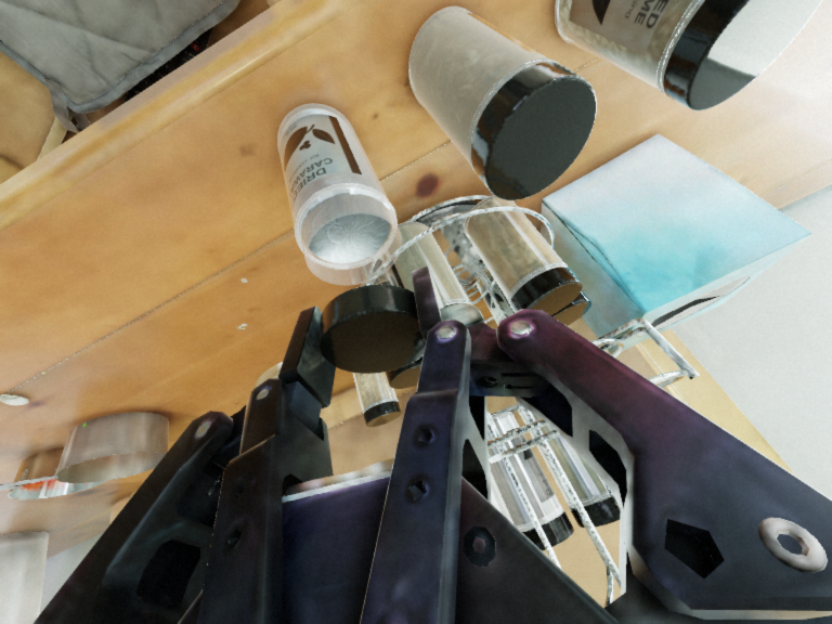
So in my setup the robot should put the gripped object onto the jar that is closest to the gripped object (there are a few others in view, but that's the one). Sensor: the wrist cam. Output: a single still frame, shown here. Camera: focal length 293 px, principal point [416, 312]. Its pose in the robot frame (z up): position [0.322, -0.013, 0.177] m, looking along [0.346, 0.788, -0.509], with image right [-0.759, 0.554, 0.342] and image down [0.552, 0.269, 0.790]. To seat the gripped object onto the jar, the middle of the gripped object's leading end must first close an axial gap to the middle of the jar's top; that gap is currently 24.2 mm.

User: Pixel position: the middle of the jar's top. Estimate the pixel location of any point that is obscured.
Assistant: [356, 252]

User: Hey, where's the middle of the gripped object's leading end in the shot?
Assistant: [375, 321]

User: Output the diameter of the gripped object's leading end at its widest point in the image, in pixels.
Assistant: 108 px

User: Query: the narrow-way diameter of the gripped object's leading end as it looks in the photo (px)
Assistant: 65 px

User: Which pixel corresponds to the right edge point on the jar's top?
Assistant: [402, 238]

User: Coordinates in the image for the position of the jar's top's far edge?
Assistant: [365, 282]

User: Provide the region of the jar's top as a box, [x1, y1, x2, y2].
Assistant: [304, 210, 402, 285]

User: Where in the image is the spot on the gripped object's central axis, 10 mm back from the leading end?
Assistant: [378, 341]

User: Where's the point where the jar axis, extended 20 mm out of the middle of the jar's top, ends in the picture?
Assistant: [368, 289]

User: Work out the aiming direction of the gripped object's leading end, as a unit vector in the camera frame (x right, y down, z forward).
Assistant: [-0.18, -0.77, 0.61]

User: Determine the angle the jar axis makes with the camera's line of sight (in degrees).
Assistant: 45°

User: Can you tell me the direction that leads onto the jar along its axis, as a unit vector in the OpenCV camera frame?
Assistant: [-0.34, -0.79, 0.51]

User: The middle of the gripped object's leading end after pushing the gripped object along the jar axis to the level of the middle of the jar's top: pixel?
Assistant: [361, 278]

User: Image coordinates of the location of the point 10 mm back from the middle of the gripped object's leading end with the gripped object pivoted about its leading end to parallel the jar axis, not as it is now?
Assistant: [382, 341]

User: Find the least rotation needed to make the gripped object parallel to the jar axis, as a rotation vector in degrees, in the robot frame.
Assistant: [-10, -4, 0]

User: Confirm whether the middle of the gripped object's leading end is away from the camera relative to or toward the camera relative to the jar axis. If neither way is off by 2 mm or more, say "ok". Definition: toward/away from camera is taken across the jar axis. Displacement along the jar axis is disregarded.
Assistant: Away

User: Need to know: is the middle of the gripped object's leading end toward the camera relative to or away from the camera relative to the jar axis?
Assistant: Away

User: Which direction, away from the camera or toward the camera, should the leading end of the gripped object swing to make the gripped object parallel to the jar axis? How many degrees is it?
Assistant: Toward, 6°

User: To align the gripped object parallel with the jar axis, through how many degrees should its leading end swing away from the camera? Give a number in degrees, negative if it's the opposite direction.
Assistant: -6

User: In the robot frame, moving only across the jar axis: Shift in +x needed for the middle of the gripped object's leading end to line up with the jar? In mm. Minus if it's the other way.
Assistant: -10.2

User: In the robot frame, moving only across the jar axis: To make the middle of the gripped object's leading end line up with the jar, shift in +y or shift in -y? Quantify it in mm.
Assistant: -y, 13.2 mm

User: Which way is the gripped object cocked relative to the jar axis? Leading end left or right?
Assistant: Right

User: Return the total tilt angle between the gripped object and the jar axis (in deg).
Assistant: 11°
